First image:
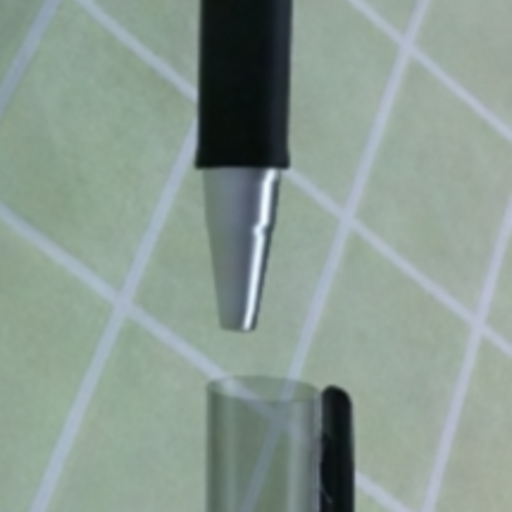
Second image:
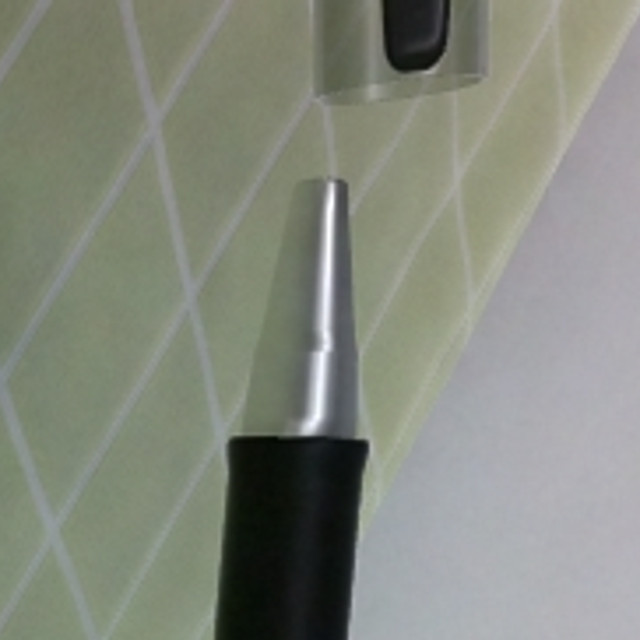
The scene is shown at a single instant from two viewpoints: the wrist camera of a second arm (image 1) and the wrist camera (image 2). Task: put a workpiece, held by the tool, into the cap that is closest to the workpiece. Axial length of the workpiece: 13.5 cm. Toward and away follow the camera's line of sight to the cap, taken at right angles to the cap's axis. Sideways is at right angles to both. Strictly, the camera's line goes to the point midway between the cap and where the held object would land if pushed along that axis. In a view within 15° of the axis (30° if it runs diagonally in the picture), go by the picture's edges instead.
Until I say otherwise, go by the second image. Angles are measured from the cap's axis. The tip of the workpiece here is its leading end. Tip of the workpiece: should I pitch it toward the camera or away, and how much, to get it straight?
Toward, 3.5°
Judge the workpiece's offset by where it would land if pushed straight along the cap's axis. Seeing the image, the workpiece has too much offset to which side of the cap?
The left
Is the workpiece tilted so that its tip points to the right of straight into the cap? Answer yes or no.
yes
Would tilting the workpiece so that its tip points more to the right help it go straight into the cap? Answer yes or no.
no
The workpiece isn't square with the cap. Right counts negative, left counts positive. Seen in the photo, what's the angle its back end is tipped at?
5.3°
